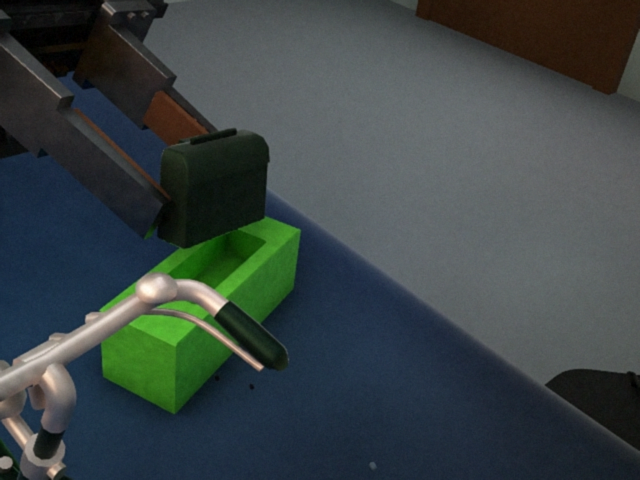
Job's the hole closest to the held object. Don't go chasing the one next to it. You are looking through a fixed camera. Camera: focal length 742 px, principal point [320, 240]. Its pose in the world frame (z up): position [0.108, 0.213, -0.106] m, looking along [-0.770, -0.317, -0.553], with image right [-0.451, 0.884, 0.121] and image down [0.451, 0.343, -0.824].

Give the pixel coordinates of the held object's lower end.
[213, 228]

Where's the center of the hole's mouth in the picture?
[213, 262]

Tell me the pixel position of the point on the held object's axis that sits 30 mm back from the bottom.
[219, 146]

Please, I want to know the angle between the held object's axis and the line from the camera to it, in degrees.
67°

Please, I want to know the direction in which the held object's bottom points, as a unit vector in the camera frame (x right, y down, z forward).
[-0.12, 0.91, 0.40]

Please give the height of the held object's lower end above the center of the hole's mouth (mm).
12 mm

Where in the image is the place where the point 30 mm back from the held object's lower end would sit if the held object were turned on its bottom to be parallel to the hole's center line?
[217, 152]

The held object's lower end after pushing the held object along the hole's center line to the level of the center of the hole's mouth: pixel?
[212, 255]

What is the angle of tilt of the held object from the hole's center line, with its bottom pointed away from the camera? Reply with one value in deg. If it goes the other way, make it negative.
-10

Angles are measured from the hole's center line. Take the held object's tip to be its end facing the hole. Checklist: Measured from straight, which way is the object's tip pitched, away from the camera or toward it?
The tip is pitched 10° toward the camera.

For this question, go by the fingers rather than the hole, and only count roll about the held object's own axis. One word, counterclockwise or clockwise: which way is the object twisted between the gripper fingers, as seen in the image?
clockwise

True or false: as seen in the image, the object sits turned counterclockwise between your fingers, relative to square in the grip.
False

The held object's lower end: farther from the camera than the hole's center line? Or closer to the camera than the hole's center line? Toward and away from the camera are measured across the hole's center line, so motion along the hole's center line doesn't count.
farther

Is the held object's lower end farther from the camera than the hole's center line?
yes

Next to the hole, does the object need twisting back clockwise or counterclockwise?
counterclockwise

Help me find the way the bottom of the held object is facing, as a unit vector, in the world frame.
[0.16, 0.08, -0.98]

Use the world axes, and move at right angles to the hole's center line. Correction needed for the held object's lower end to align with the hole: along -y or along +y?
+y

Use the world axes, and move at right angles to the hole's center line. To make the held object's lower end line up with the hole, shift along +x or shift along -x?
+x
